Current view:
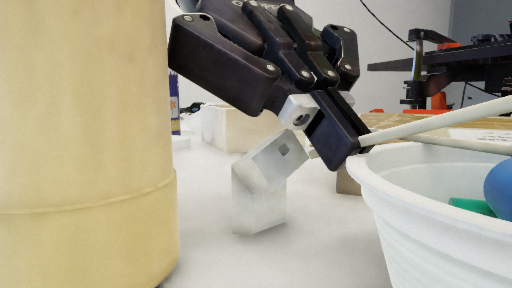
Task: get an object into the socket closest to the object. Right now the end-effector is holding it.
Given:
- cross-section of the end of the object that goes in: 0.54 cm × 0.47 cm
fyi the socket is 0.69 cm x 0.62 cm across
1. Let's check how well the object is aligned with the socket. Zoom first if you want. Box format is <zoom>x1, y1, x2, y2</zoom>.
<zoom>260, 90, 360, 190</zoom>
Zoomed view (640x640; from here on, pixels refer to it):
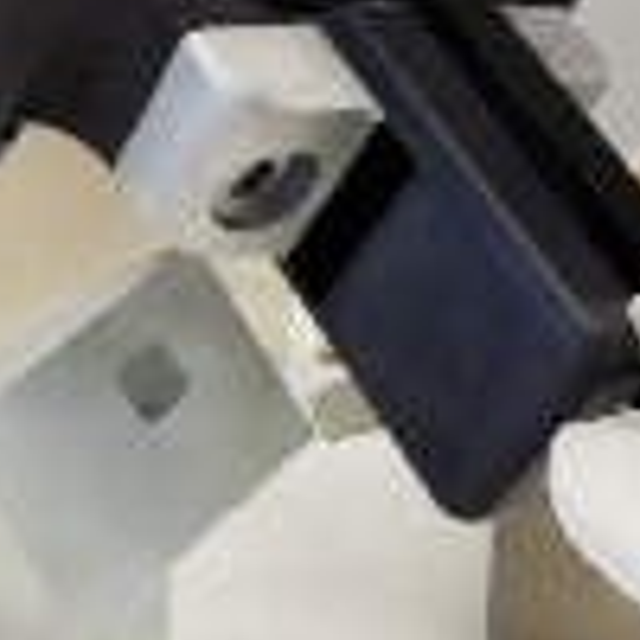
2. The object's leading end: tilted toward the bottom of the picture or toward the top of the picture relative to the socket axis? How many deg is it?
Hard to tell from this view: probably between 34° up and 10° down. I'd look again from closer, or from another side.
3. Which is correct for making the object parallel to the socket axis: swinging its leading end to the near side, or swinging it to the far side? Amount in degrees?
Can't tell exactly from this view: probably between 26° to the near side and 18° to the far side. A closer look or another angle would help.
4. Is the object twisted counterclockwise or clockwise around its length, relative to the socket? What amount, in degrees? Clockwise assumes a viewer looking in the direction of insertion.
Hard to tell from this view: somewhere between 16° clockwise and 16° counterclockwise. I'd look again from closer, or from another side.
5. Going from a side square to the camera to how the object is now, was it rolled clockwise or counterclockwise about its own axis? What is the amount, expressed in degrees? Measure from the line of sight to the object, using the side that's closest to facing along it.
Can't tell exactly from this view: somewhere between 0° and 32° counterclockwise. I'd look again from closer, or from another side.
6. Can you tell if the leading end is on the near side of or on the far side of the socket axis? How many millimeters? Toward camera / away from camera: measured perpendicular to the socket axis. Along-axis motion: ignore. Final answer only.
3.9 mm to the far side
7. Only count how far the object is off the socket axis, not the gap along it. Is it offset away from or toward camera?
Away
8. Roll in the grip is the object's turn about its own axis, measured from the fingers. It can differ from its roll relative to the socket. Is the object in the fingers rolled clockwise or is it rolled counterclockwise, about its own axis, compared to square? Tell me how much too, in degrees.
Hard to tell from this view: somewhere between 2° clockwise and 30° counterclockwise. A closer look or another angle would help.
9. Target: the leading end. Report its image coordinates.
[333, 410]
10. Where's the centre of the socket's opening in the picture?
[153, 381]
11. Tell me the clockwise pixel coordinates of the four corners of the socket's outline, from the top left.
[111, 373], [159, 334], [194, 389], [147, 428]
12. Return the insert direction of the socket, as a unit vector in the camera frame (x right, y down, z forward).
[-0.49, 0.21, 0.85]
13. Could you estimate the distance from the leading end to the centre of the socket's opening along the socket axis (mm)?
18.4
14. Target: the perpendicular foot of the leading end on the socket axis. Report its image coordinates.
[273, 340]
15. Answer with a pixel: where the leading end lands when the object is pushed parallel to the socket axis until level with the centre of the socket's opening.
[209, 446]
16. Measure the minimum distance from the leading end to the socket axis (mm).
8.2
